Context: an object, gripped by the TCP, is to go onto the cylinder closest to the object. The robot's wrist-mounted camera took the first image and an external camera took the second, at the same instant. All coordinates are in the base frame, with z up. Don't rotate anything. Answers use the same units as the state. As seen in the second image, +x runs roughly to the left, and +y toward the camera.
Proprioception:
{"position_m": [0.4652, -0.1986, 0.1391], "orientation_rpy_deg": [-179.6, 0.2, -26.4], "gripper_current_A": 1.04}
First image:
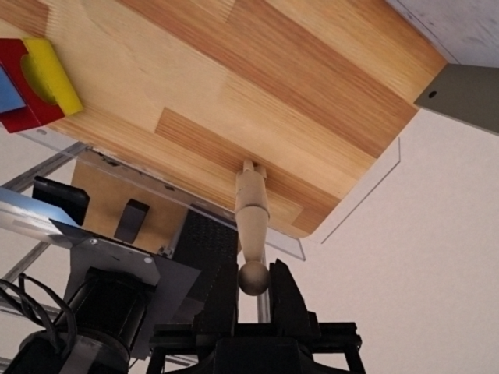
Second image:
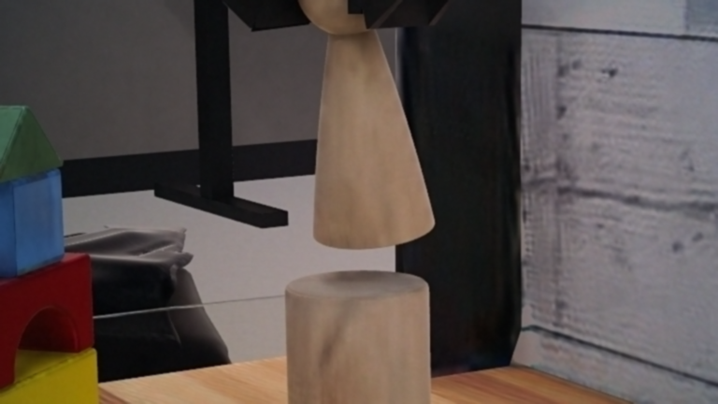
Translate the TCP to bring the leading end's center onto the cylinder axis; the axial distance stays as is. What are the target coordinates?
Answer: [0.4683, -0.1915, 0.1391]
